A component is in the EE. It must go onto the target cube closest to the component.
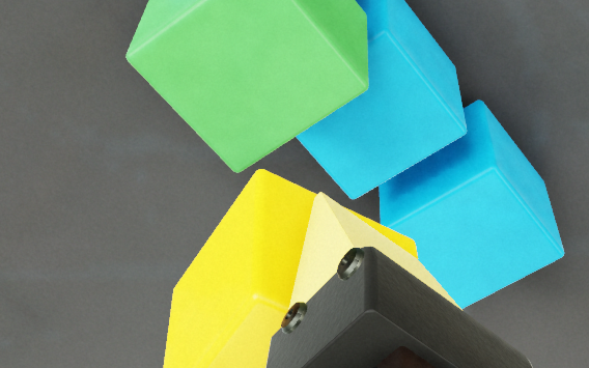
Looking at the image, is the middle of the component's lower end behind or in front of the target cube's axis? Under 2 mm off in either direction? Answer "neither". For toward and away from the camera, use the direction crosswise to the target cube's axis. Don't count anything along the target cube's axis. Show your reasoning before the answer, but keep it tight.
Leading end at [292, 264], target cube at [368, 120]
Gap along the axis ≈ 47.7 mm
Pushed straight on, it lands at [304, 118]
Its miss has a component of 0.0 px toward the viewer
Scale that way ≈ 4.16 px/mm
Offset = 0.0 / 4.16 = 0.0 mm
Final answer: neither
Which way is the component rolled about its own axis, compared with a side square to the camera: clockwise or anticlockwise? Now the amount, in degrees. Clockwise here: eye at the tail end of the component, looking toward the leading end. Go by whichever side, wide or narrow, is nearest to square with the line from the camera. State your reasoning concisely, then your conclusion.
Across its leading end, its midline runs from [213, 228] to [368, 297]
Square to the camera, that would run from [202, 265] to [382, 262]
So it's rolled about 31° clockwise
Final answer: 31 degrees clockwise
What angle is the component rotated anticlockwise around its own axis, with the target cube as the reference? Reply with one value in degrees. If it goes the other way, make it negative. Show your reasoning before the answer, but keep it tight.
Across its leading end, its midline runs from [213, 228] to [368, 297]
Matched to the target cube, that would run from [235, 208] to [345, 316]
So it's rolled about 22° anticlockwise
Final answer: 22
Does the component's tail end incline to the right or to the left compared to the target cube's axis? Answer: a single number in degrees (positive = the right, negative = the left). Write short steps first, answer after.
Leading end at [292, 264]
10 mm back along its center line: [293, 305]
If it were straight, that would be at [289, 304]
The difference has a component of 3.8 px to the right
At about 6.3 px/mm, that's 3.8 / 6.3 = 0.6 mm
Its tail end leans asin(0.6 / 10) = 3° that way, so its leading end points to the left
Final answer: 3
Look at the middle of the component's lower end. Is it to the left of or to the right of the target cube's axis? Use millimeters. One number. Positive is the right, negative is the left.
-13.2
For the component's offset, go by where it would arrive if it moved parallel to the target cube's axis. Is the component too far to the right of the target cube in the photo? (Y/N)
N
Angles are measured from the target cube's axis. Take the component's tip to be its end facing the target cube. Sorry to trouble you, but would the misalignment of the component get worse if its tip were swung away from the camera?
No
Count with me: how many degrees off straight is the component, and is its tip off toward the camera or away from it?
2 degrees, toward the camera.
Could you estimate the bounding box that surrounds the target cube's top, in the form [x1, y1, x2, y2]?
[265, 27, 470, 204]
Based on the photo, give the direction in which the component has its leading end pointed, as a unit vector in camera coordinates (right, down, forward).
[-0.01, -0.55, 0.84]
